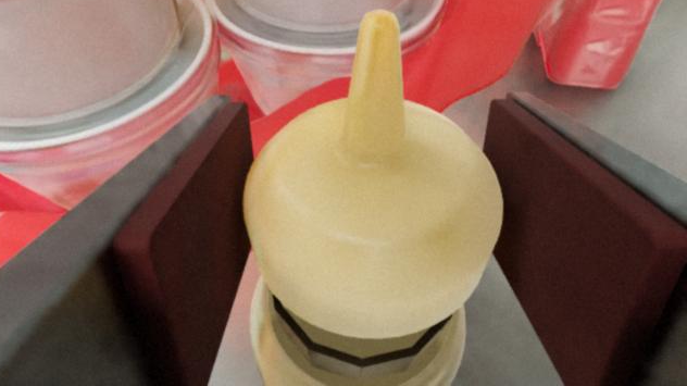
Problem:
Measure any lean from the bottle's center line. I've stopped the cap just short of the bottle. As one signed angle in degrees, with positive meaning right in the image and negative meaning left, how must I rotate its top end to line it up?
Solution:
2°
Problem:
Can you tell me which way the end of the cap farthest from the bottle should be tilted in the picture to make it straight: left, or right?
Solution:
Right
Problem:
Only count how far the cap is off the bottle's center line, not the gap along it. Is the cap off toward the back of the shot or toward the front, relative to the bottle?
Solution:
Toward the back
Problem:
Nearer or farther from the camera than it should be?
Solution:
farther
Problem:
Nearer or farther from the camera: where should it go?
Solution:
nearer
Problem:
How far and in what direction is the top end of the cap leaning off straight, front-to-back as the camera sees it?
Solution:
7° away from the camera
